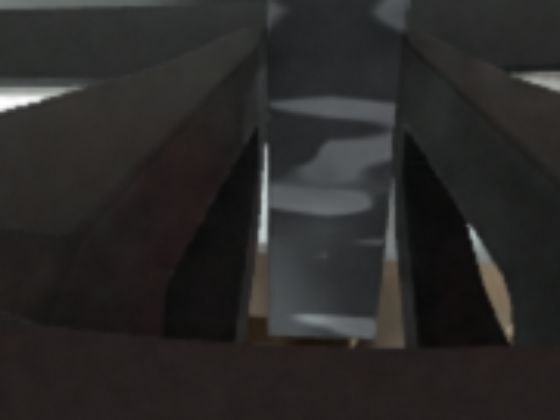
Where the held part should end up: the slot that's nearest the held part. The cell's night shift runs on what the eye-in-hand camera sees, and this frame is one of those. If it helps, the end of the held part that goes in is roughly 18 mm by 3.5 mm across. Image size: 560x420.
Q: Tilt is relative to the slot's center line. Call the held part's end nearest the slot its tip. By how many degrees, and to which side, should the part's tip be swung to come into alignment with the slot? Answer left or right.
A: 4.6 degrees, left

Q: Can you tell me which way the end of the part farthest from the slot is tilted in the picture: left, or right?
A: Left

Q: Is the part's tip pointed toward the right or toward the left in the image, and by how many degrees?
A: Toward the right, 4.6°

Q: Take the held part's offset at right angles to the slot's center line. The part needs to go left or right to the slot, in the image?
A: Left

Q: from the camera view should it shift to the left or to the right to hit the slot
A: to the left

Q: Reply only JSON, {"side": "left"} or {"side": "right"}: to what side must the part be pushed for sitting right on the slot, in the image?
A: {"side": "left"}
